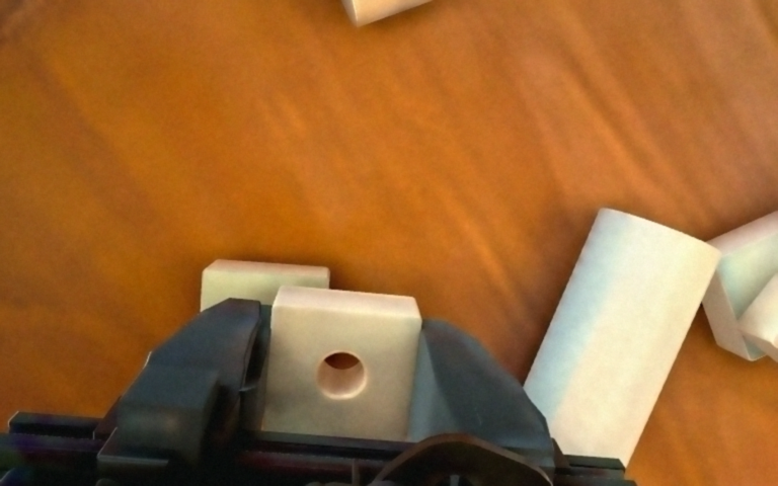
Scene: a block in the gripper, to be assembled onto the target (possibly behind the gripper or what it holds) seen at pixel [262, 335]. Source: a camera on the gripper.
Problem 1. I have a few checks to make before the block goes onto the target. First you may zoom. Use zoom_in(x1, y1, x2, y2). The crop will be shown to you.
zoom_in(90, 26, 550, 486)
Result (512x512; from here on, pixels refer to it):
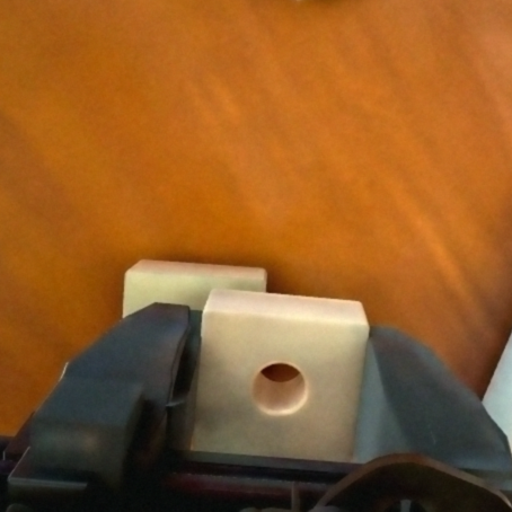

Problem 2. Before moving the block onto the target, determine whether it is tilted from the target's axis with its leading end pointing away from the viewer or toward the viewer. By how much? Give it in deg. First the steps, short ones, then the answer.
If it were straight, the block would be seen about 16° from end-on
It's seen about 22° from end-on
Its rear end leans 22 - 16 = 6° away from the viewer, so its leading end points toward the viewer
Answer: toward, 6°
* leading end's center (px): (280, 361)
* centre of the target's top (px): (191, 344)
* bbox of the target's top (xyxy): [116, 268, 267, 416]
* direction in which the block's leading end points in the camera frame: [-0.06, -0.22, 0.97]
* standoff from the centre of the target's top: 3.4 mm
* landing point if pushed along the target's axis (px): (280, 356)
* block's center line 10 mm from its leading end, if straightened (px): (281, 375)
